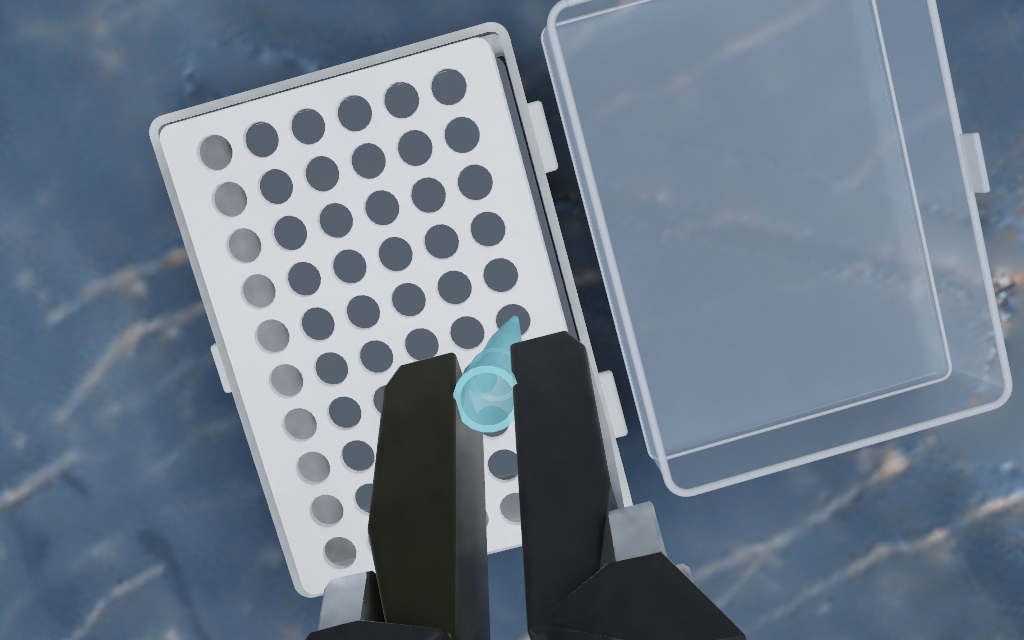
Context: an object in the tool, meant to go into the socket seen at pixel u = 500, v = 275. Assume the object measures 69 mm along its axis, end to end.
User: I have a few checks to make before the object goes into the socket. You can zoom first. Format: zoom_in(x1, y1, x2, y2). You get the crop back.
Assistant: zoom_in(440, 190, 620, 370)
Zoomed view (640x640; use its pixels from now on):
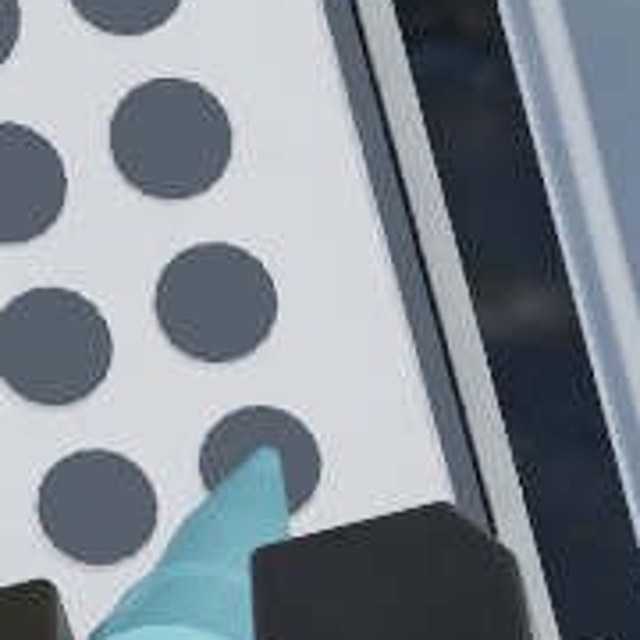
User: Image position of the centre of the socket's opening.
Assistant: x=214, y=305
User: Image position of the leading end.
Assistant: x=265, y=460
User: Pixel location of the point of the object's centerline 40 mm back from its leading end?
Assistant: x=218, y=593
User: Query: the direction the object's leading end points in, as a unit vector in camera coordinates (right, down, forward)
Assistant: [0.06, -0.15, 0.99]
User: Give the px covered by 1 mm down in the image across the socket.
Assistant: 16.1
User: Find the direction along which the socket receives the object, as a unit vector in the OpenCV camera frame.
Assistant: [0.03, -0.16, 0.99]
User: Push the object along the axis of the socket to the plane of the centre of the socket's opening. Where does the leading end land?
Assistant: x=274, y=411
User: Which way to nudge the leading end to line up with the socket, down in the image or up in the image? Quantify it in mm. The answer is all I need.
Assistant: Up, 7 mm
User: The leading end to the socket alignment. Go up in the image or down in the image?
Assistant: Up
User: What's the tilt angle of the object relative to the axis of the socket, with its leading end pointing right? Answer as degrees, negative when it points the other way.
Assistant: 1
